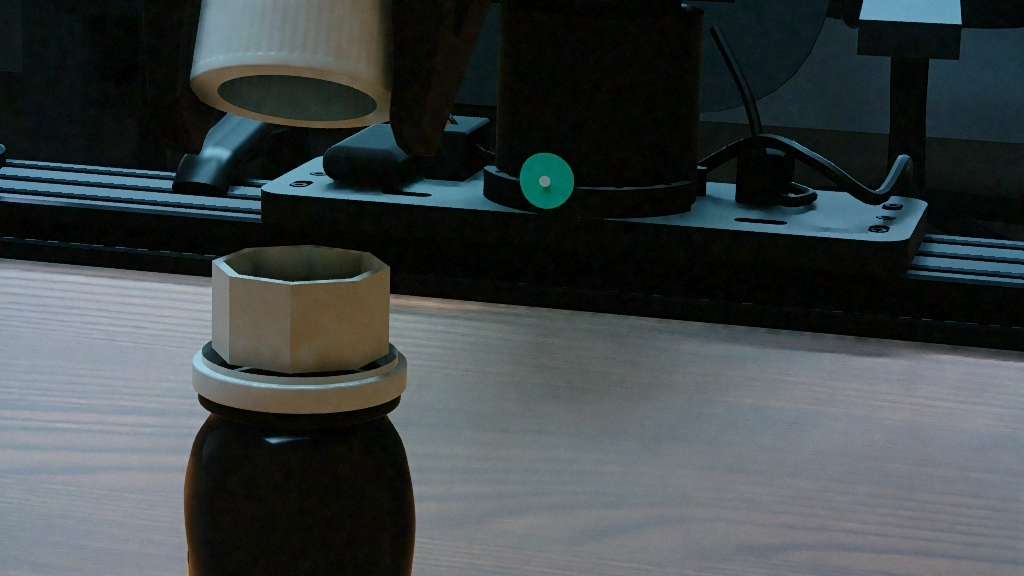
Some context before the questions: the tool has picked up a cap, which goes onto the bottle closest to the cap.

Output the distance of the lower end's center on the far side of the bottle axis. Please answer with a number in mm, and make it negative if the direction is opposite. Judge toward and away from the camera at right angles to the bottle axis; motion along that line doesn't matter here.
5.0
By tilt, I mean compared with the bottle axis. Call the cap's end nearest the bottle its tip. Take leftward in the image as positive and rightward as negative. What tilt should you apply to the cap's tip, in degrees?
-5°
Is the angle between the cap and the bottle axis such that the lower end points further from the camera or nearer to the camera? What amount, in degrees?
25° nearer
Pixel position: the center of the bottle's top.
(301, 263)
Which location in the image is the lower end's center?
(297, 98)
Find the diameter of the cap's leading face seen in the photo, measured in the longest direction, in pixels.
217
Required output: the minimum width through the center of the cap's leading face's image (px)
59
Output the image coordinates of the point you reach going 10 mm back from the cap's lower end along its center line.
(304, 29)
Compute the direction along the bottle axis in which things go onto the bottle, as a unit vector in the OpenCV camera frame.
[-0.03, 0.97, 0.23]
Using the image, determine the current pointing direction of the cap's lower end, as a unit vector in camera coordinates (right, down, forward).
[-0.08, 0.97, -0.21]
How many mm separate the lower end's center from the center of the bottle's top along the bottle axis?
22.2 mm
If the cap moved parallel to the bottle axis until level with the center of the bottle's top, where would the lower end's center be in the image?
(295, 255)
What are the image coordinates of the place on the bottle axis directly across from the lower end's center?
(302, 104)
